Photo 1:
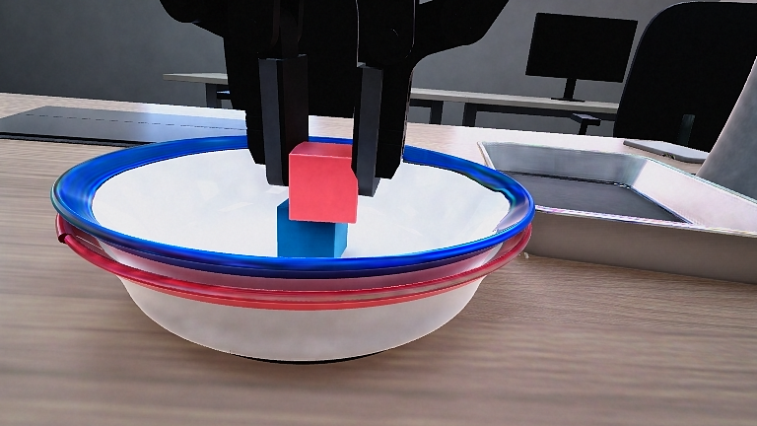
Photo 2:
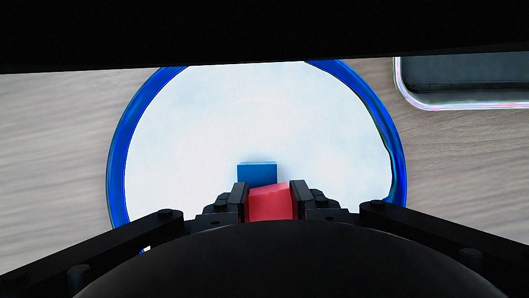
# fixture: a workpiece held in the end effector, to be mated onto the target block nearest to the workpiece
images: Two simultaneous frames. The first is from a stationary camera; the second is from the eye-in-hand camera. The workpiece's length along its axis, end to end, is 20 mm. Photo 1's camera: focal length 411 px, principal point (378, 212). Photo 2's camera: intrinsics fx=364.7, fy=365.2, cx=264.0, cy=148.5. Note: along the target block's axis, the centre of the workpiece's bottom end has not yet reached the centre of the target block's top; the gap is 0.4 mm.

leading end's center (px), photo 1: (325, 211)
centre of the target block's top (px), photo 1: (315, 201)
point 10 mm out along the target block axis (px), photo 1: (315, 173)
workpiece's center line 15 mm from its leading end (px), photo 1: (327, 165)
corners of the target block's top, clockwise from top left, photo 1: (275, 206), (297, 190), (350, 196), (336, 213)
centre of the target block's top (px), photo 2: (257, 184)
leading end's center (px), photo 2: (271, 204)
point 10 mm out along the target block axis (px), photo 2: (256, 187)
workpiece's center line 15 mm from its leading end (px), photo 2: (271, 211)
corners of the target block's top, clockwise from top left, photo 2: (236, 164), (277, 163), (278, 204), (237, 205)
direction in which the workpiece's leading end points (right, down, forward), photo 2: [0.01, -0.06, 1.00]
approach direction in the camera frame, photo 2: [0.01, -0.04, 1.00]
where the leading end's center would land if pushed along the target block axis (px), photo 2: (271, 204)
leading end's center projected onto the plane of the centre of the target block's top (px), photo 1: (325, 212)
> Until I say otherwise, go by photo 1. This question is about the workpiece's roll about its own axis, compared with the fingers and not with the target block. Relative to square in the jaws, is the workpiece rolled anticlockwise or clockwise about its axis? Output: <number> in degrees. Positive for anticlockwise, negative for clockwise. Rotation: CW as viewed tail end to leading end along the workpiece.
9
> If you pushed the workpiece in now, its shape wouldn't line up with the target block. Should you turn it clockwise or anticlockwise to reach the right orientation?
Turn it clockwise.
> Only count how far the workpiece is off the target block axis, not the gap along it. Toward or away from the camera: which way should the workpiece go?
Away from the camera
